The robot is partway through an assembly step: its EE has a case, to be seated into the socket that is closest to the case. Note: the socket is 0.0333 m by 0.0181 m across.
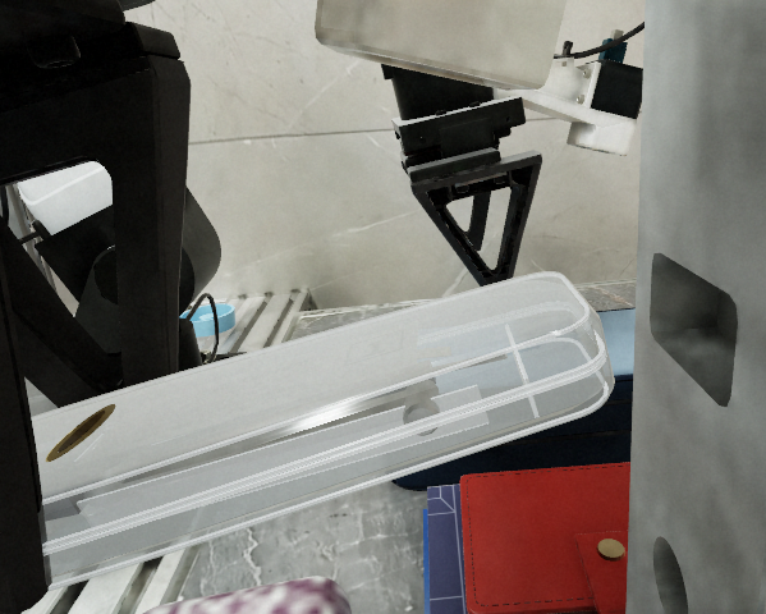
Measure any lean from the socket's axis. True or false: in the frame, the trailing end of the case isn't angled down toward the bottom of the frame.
False

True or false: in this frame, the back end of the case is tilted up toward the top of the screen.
False

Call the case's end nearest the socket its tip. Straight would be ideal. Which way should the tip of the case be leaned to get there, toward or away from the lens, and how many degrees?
Away from the lens, 5°
